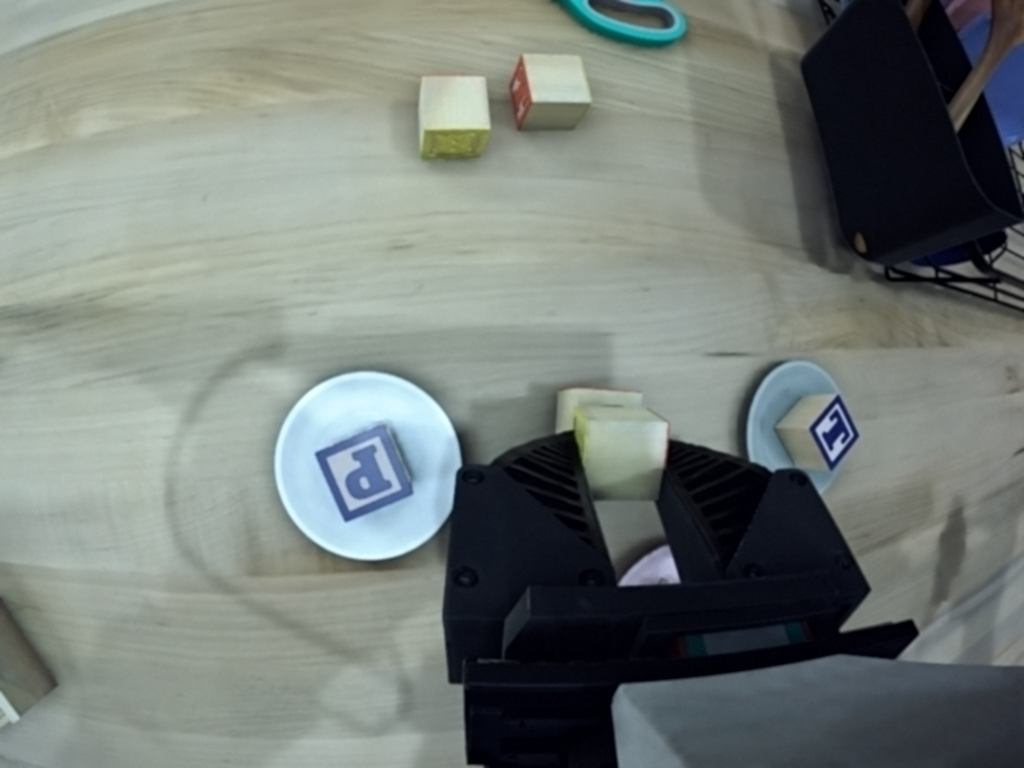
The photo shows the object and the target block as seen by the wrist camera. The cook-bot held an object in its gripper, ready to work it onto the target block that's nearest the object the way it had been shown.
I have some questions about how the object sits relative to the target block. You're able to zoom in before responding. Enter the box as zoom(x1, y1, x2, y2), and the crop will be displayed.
zoom(510, 350, 680, 520)
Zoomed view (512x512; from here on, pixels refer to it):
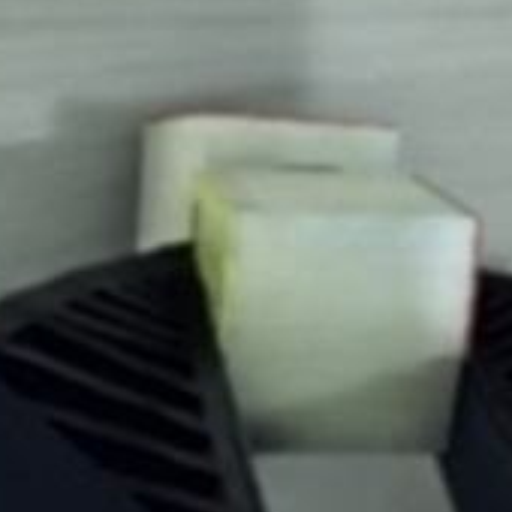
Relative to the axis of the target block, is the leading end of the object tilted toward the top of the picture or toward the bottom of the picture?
Up
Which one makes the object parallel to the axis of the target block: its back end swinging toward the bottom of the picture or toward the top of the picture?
Up
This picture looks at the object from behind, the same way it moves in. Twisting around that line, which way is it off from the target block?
Counterclockwise.
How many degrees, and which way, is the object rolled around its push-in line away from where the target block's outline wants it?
2° counterclockwise.
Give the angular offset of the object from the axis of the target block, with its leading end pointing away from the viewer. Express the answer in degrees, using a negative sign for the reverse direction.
9
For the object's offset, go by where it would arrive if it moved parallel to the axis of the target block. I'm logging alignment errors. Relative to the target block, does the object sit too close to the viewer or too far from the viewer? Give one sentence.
It sits too close to the viewer.
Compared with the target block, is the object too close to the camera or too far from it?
Too close
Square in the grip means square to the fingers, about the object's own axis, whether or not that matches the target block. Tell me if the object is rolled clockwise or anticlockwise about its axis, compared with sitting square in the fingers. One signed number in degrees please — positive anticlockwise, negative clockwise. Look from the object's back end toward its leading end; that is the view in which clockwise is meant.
0
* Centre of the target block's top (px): (299,226)
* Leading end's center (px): (296,277)
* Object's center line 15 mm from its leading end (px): (321,306)
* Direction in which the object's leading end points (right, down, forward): [-0.03, -0.14, 0.99]
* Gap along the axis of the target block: 6.4 mm
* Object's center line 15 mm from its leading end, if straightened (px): (342,284)
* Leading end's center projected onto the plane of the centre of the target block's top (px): (278,274)
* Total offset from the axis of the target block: 7.4 mm
